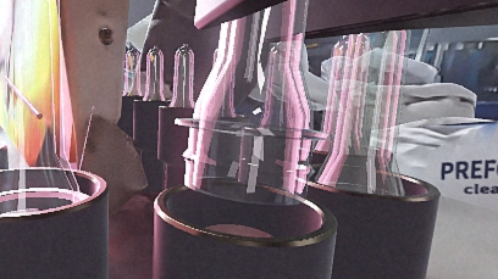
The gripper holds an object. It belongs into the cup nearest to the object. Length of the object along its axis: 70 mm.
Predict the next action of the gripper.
Swing the object's upper end 2° to the left and 5° toward the viewer, pivoting on its lower end. Shift the object 3.1 mm away from the viewer. Then push it straight in.
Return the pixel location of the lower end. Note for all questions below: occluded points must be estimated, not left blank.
x=242, y=188
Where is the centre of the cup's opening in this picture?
x=240, y=203
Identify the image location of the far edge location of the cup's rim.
x=242, y=183
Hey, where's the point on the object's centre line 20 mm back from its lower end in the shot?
x=253, y=95
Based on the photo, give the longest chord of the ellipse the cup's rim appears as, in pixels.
159
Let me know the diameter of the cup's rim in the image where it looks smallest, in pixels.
50
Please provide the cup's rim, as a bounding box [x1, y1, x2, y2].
[165, 182, 323, 236]
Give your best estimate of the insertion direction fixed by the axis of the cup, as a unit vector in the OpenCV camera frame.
[-0.03, 0.99, 0.16]
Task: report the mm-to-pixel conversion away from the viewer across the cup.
1.4
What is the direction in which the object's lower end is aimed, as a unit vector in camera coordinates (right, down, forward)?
[-0.09, 0.99, 0.09]
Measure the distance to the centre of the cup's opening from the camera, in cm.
7.9 cm
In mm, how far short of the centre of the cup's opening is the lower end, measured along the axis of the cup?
4.4 mm
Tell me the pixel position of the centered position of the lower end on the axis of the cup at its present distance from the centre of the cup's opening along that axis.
x=242, y=184
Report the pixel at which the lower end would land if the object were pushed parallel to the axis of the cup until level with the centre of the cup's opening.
x=240, y=208
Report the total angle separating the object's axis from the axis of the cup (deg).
5
